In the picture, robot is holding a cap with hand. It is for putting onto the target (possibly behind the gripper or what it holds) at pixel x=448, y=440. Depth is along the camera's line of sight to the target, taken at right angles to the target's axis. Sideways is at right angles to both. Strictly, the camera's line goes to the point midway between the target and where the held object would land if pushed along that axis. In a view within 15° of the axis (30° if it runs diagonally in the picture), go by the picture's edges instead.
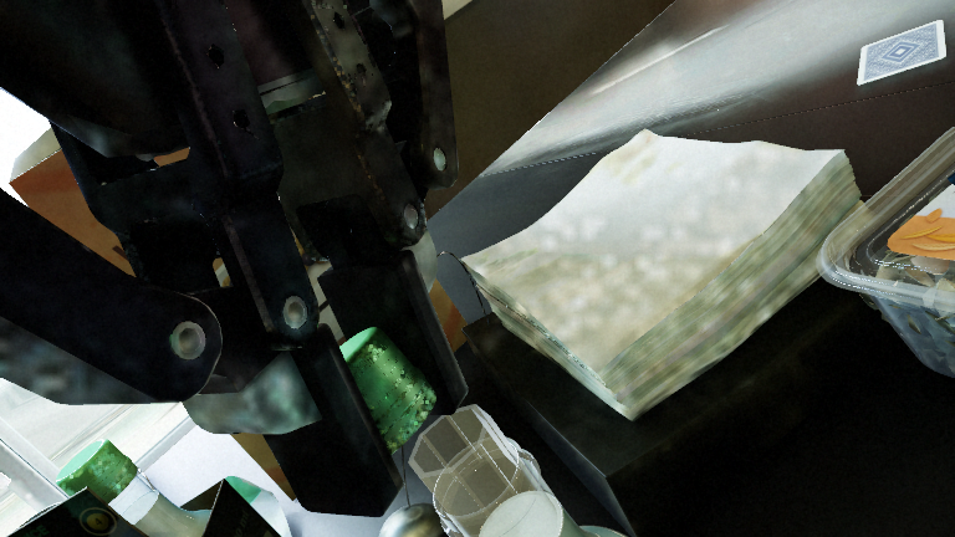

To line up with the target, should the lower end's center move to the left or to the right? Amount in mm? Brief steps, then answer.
Lower end at (391, 432), target at (448, 440)
Gap along the axis ≈ 8.9 mm
Pushed straight on, it lands at (414, 461)
Its miss has a component of 40.1 px to the left
Scale that way ≈ 4.75 px/mm
Offset = 40.1 / 4.75 = 8.4 mm
Answer: 8.4 mm right

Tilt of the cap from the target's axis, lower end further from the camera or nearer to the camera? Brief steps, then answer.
If it were straight, the cap would be seen about 61° from end-on
It's seen about 74° from end-on
Its top leans 74 - 61 = 13° further from the camera, so its lower end points nearer to the camera
Answer: nearer

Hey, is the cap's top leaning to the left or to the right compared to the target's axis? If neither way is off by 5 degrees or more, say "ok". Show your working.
Lower end at (391, 432)
10 mm back along its center line: (360, 397)
If it were straight, that would be at (364, 399)
The difference has a component of 2.3 px to the left
At about 4.98 px/mm, that's 2.3 / 4.98 = 0.5 mm
Its top leans asin(0.5 / 10) = 3° that way, so its lower end points to the right
Answer: ok

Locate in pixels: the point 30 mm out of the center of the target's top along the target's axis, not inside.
(370, 337)

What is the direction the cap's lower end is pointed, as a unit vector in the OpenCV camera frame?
[0.62, 0.77, 0.17]

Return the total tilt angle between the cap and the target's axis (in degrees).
13

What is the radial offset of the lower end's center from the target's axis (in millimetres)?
8.8
